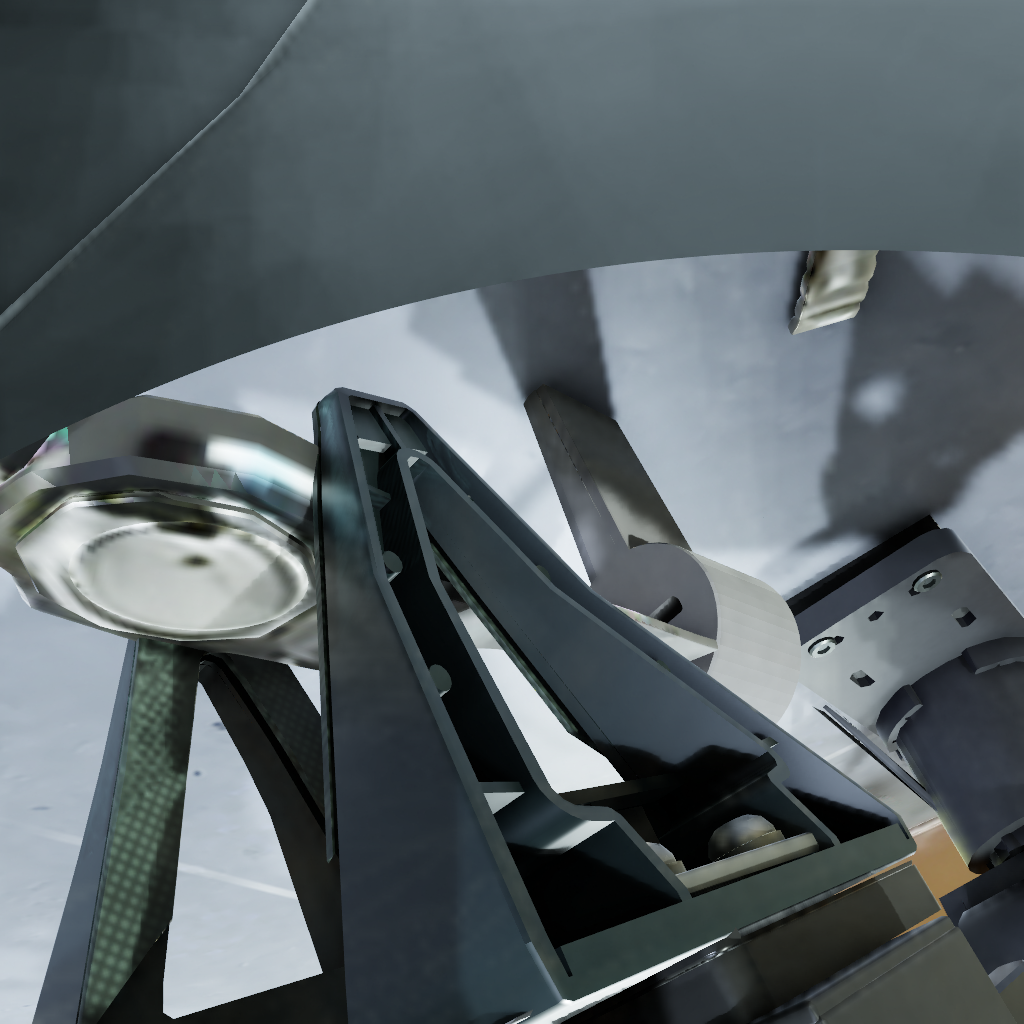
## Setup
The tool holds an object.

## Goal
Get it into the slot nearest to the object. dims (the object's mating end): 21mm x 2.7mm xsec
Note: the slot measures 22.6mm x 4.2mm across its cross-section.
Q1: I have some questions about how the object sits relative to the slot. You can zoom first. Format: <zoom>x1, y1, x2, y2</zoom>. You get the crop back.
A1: <zoom>410, 470, 880, 940</zoom>
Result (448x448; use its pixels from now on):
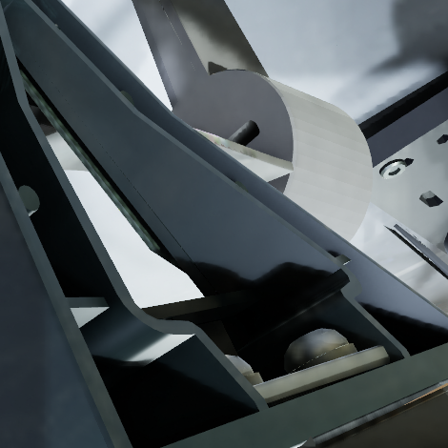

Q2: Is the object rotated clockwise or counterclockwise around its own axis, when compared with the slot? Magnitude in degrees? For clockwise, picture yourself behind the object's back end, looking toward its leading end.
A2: 16° clockwise

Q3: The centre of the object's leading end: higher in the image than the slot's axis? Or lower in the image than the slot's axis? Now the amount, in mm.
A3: 3.1 mm lower

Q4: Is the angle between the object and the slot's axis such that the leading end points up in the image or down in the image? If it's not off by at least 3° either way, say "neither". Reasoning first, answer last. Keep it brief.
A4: Leading end at (252, 184)
50 mm back along its center line: (61, 122)
If it were straight, that would be at (60, 126)
The difference has a component of 4.3 px up in the image
At about 6.07 px/mm, that's 4.3 / 6.07 = 0.7 mm
Its back end leans asin(0.7 / 50) = 1° that way, so its leading end points down in the image
Answer: neither

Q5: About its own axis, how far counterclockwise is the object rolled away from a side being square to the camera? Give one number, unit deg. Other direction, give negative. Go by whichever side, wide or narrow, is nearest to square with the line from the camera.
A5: 34

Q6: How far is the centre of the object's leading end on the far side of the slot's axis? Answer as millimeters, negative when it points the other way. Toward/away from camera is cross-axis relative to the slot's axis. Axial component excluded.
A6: -11.2

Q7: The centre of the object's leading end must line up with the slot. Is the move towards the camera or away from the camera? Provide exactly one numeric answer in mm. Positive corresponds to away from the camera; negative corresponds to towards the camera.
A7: 11.2

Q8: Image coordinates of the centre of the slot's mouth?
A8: (218, 157)

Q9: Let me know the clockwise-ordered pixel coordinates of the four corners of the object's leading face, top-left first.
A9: (212, 196), (292, 161), (294, 171), (213, 206)

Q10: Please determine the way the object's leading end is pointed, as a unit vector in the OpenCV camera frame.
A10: [0.73, 0.30, 0.62]

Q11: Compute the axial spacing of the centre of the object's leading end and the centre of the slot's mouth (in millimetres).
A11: 0.8

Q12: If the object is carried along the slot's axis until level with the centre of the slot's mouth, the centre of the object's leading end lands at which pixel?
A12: (254, 185)
